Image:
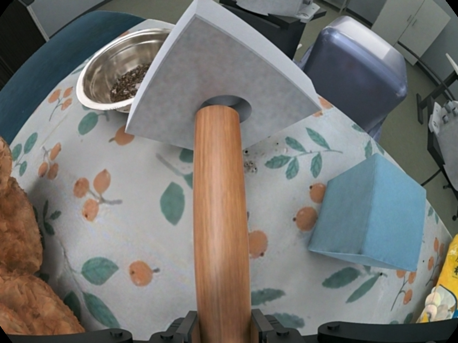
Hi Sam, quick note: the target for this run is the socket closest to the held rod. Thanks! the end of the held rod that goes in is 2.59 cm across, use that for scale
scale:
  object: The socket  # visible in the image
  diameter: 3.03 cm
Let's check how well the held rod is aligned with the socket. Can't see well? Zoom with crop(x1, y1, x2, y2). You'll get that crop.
crop(70, 40, 310, 280)
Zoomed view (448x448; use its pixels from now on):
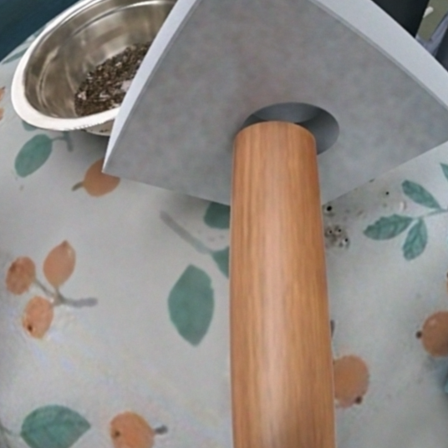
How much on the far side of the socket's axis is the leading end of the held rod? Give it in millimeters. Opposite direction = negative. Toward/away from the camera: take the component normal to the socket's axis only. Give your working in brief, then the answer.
Leading end at [274, 143], socket at [290, 134]
Gap along the axis ≈ 1.1 mm
Pushed straight in, it lands at [274, 140]
Its miss has a component of 5.6 px farther from the camera
Scale that way ≈ 1.89 px/mm
Offset = 5.6 / 1.89 = 3.0 mm
Answer: +3.0
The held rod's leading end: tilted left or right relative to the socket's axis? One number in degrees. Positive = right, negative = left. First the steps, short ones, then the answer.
Leading end at [274, 143]
50 mm back along its center line: [278, 306]
If it were straight, that would be at [280, 304]
The difference has a component of 2.4 px left
At about 3.79 px/mm, that's 2.4 / 3.79 = 0.6 mm
Its rear end leans asin(0.6 / 50) = 1° that way, so its leading end points right
Answer: +1
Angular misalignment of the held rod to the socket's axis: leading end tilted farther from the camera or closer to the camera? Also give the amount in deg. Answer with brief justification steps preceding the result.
If it were straight, the held rod would be seen about 54° from end-on
It's seen about 58° from end-on
Its rear end leans 58 - 54 = 4° farther from the camera, so its leading end points closer to the camera
Answer: 4° closer
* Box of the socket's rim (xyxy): [240, 102, 339, 161]
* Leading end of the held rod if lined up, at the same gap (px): [290, 137]
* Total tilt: 4°
